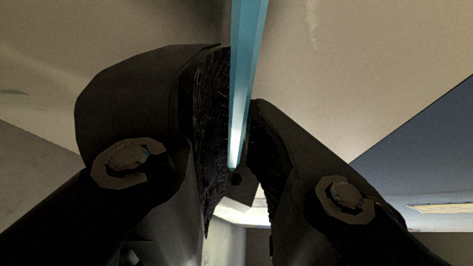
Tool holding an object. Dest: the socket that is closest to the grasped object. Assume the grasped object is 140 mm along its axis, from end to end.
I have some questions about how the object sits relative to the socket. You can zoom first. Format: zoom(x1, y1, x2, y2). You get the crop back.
zoom(170, 120, 270, 220)
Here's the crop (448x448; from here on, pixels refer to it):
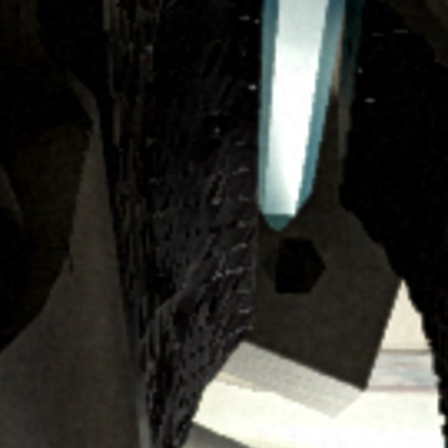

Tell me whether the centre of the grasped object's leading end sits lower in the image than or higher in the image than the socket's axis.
Higher

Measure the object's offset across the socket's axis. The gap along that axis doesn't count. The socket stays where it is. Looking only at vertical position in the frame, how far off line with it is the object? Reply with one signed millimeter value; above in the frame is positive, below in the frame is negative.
+4.7 mm

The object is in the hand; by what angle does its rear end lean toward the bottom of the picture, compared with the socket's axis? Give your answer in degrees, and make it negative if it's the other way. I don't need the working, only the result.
-6

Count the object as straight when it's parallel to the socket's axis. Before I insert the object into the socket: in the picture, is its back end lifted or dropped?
Lifted

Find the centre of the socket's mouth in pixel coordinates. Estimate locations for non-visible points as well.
[293, 265]

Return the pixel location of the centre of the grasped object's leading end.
[276, 228]

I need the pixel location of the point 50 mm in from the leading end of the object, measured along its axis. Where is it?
[297, 37]

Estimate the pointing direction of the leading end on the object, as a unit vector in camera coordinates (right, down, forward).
[-0.06, 0.53, 0.84]

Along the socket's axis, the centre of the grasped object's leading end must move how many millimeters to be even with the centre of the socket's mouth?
Unclear from nearly end-on: about 0 to 9 mm. A side view would help.

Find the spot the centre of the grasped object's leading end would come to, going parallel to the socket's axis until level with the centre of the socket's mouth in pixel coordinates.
[275, 233]
